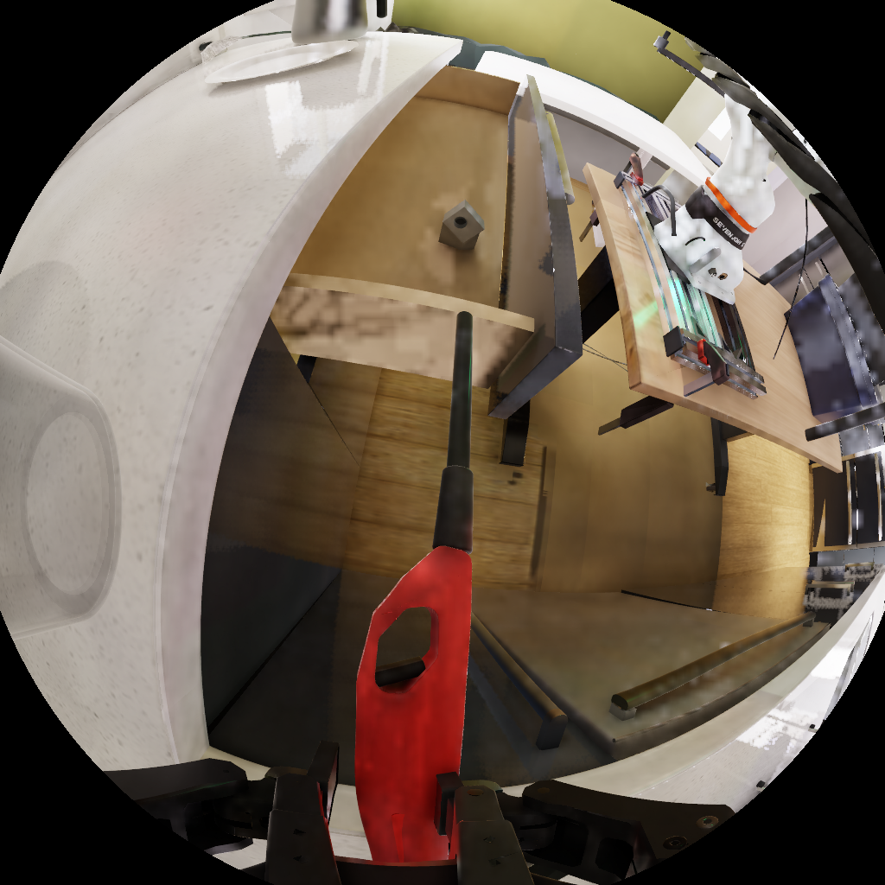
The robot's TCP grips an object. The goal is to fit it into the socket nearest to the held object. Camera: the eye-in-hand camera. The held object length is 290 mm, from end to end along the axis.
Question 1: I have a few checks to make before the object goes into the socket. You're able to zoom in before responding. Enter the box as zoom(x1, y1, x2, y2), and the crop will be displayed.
zoom(400, 180, 570, 350)
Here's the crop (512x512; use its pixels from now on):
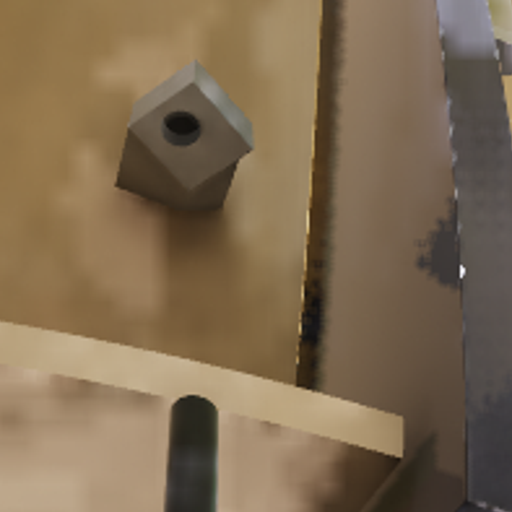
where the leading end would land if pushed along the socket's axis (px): [210, 128]
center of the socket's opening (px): [180, 129]
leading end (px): [194, 413]
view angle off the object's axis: 37°
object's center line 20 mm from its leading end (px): [191, 476]
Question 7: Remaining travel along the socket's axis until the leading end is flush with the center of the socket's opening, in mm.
Unclear from this far: roughly 144 to 181 mm. A closer look would help.
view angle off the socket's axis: 20°
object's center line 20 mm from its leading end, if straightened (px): [190, 475]
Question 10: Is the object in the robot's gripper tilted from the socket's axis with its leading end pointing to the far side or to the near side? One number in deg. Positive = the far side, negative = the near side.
-1
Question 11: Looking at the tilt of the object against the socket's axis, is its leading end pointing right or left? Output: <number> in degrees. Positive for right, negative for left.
0
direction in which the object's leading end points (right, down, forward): [0.08, -0.86, 0.51]
